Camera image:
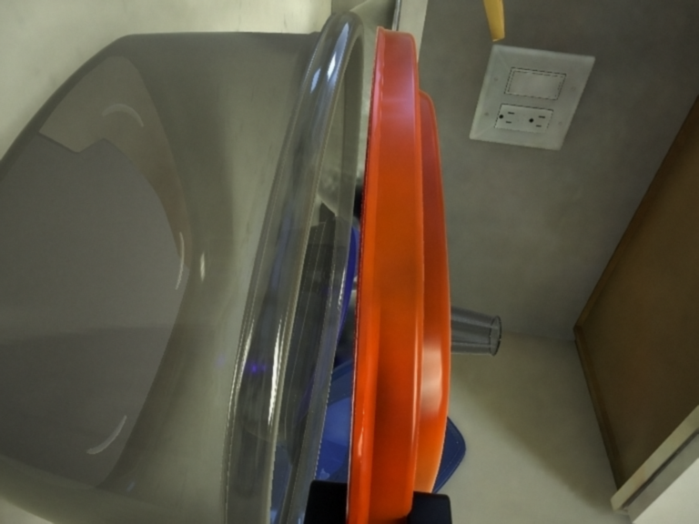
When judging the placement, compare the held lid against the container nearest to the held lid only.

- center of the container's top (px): (328, 319)
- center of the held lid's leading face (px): (355, 319)
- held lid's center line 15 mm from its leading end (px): (399, 322)
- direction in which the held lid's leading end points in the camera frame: [-1.00, -0.06, 0.02]
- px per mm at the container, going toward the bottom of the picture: 3.0
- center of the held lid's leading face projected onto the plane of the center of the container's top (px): (329, 315)
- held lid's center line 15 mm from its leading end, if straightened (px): (399, 325)

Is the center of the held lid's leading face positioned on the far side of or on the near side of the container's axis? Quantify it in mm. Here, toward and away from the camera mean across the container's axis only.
Can't tell exactly from this view: probably between 8.0 mm to the near side and 14.0 mm to the far side. A closer look or another angle would help.

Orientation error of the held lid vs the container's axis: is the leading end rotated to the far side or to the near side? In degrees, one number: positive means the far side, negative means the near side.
-1

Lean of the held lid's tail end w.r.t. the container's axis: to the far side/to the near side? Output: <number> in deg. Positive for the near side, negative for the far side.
-1

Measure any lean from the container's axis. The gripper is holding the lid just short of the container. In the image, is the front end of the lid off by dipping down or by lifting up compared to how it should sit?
down

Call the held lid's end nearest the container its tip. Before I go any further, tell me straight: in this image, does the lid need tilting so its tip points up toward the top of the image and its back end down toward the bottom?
Yes
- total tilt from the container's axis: 5 degrees
